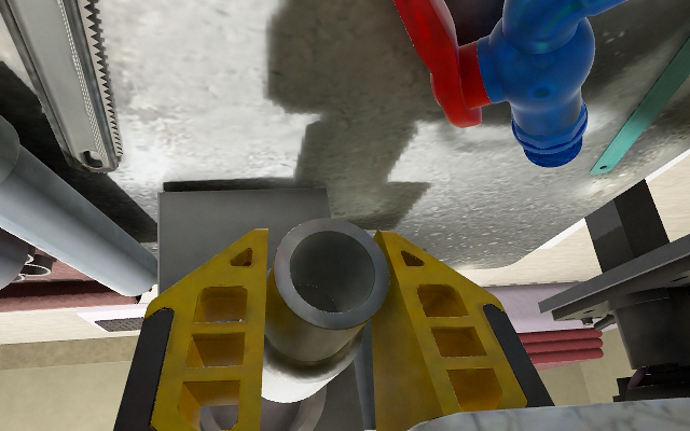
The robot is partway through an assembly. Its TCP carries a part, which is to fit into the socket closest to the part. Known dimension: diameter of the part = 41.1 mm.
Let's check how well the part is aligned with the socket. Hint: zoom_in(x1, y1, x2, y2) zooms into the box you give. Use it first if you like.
zoom_in(110, 141, 400, 431)
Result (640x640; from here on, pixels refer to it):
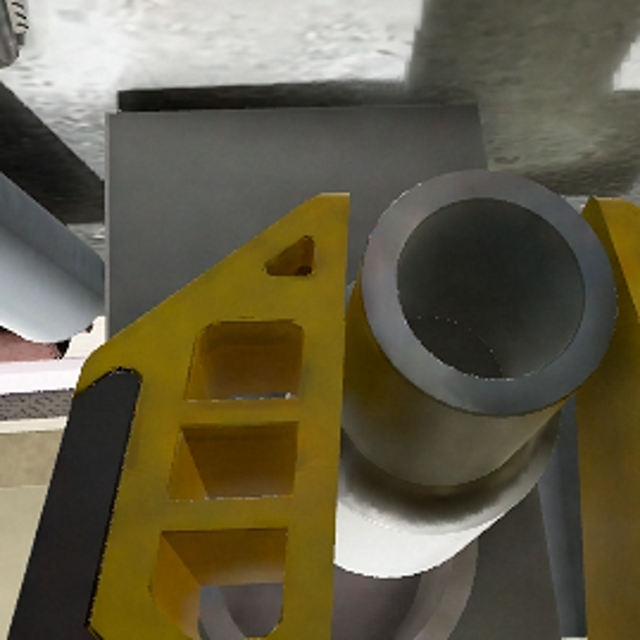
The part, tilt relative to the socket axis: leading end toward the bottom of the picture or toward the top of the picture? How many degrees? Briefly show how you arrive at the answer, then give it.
Leading end at (390, 458)
50 mm back along its center line: (439, 375)
If it were straight, that would be at (437, 402)
The difference has a component of 27.0 px toward the top of the picture
At about 7.02 px/mm, that's 27.0 / 7.02 = 3.8 mm
Its tail end leans asin(3.8 / 50) = 4° that way, so its leading end points toward the bottom of the picture
Answer: 4 deg down
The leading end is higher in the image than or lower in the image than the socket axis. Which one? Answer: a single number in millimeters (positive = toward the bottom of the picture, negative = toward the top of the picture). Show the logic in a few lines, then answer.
Leading end at (390, 458), socket at (338, 543)
Gap along the axis ≈ 2.1 mm
Pushed straight in, it lands at (388, 459)
Its miss has a component of 85.2 px toward the top of the picture
Scale that way ≈ 5.75 px/mm
Offset = 85.2 / 5.75 = 14.8 mm
Answer: -14.8
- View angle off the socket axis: 7 deg
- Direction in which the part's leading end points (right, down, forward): [-0.24, 0.48, 0.84]
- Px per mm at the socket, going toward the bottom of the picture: 6.0
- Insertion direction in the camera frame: [-0.24, 0.41, 0.88]
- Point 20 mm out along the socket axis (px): (349, 533)
